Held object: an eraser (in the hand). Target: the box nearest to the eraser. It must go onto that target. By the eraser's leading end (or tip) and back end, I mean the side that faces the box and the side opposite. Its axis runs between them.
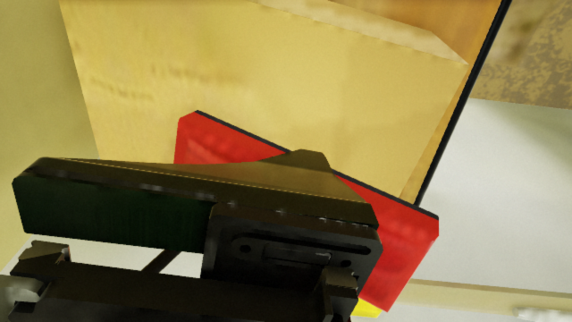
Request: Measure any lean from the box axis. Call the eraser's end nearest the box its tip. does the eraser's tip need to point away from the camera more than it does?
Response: no
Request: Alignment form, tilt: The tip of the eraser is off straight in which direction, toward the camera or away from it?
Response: The tip is off straight by 8° away from the camera.
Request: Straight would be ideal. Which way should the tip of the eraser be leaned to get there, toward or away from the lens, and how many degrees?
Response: Toward the lens, 8°
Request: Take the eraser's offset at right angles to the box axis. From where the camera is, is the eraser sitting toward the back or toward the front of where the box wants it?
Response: back
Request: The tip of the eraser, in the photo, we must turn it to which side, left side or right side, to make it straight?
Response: left
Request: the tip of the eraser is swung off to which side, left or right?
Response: right
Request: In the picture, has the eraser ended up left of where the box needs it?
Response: No
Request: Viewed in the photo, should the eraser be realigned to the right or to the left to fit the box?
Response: Left
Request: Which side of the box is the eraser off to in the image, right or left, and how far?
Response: Right, 31 mm
